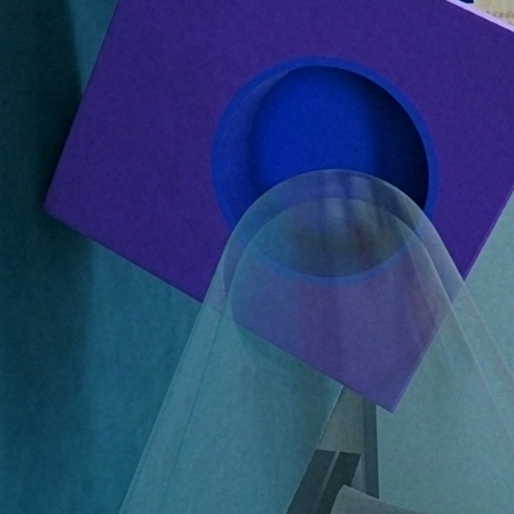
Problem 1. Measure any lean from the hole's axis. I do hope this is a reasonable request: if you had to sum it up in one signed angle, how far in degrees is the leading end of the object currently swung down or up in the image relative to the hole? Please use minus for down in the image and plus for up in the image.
-2°
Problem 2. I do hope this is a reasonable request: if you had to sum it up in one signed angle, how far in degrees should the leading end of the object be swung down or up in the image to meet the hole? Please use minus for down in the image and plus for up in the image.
+2°
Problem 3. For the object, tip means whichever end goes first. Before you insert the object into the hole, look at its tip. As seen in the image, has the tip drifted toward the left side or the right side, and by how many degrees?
The left side, 15 degrees
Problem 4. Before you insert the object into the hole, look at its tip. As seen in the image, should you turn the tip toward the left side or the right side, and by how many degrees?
The right side, 15 degrees
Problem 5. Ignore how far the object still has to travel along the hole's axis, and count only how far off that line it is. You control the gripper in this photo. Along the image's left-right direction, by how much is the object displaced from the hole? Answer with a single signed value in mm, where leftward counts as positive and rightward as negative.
-8 mm
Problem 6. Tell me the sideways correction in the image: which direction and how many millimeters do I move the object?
Left, 8 mm
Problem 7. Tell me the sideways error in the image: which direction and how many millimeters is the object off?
Right, 8 mm
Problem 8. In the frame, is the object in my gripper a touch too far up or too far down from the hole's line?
down
